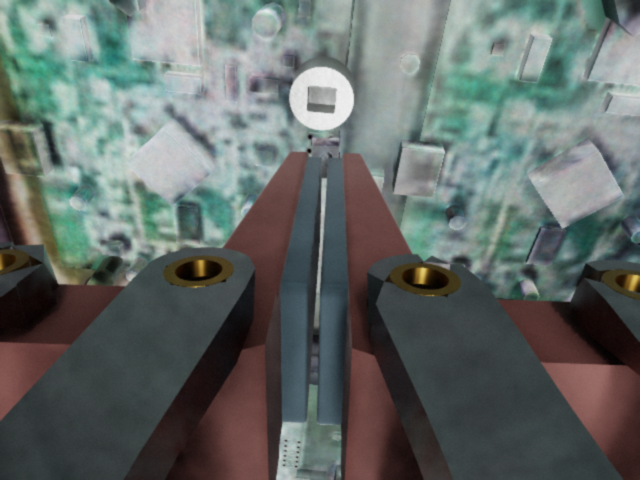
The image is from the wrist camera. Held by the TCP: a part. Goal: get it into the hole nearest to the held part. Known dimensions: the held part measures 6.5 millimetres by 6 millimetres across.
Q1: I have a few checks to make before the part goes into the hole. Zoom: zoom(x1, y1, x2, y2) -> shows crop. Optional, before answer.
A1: zoom(270, 40, 430, 200)
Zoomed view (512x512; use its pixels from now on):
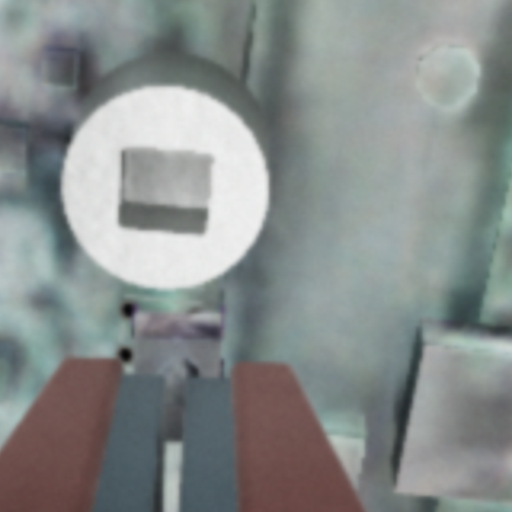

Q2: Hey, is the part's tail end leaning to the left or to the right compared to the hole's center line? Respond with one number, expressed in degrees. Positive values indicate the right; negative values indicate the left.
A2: 2

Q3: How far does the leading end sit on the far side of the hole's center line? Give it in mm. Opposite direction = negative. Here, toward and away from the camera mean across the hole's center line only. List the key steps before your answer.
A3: Leading end at [179, 336], hole at [164, 191]
Gap along the axis ≈ 20.5 mm
Pushed straight in, it lands at [190, 232]
Its miss has a component of 36.9 px further from the camera
Scale that way ≈ 11.83 px/mm
Offset = 36.9 / 11.83 = 3.1 mm
=> 3.1

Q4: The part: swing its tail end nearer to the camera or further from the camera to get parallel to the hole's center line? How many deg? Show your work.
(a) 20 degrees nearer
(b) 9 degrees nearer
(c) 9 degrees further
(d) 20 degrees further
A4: Leading end at [179, 336]
10 mm back along its center line: [175, 419]
If it were straight, that would be at [172, 399]
The difference has a component of 19.9 px further from the camera
At about 13.37 px/mm, that's 19.9 / 13.37 = 1.5 mm
Its tail end leans asin(1.5 / 10) = 9° that way, so its leading end points nearer to the camera
=> b
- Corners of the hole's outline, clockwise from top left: [122, 145], [213, 153], [206, 236], [117, 228]
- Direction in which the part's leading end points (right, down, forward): [0.04, -0.70, 0.72]
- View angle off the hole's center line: 20 degrees
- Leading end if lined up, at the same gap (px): [149, 291]
